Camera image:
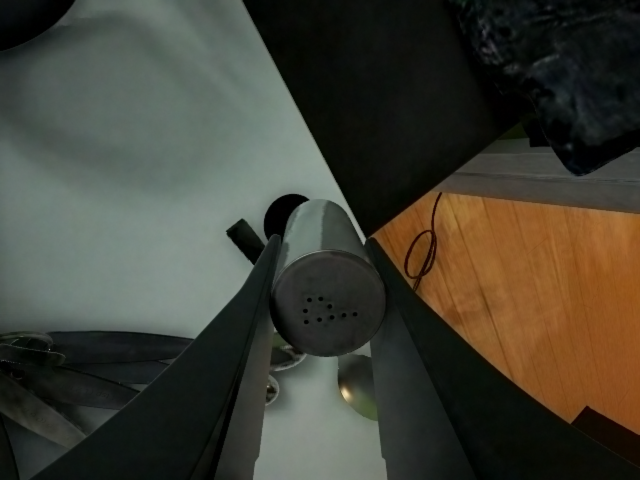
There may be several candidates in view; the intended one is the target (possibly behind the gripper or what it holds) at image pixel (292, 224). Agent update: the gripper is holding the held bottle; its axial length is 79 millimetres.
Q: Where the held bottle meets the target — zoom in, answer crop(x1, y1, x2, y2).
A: crop(240, 90, 560, 410)
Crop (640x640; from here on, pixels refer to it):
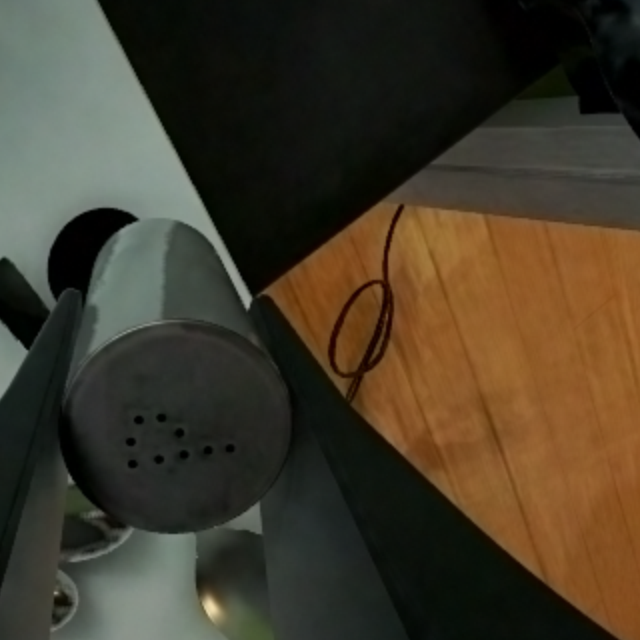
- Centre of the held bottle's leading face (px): (158, 284)
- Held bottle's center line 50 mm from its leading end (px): (167, 357)
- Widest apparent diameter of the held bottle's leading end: 133 px
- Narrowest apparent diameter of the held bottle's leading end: 128 px
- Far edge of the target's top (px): (155, 287)
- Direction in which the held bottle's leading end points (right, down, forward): [-0.03, -0.28, 0.96]
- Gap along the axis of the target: 27.6 mm
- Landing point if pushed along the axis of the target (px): (112, 266)

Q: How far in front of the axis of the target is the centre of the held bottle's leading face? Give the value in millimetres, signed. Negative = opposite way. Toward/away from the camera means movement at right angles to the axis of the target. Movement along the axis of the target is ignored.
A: -1.7

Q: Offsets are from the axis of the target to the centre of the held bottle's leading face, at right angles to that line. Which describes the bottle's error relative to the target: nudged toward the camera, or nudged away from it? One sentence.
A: It's nudged away from the camera.

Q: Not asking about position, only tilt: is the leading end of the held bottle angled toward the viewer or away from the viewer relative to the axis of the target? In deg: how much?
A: Away, 22 degrees

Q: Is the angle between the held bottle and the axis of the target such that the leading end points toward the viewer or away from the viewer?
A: Away

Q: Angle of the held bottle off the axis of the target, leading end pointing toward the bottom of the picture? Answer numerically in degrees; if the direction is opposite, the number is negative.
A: -13

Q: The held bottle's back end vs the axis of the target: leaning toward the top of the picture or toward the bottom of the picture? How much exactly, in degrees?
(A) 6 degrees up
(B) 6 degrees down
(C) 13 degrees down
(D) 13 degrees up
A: C
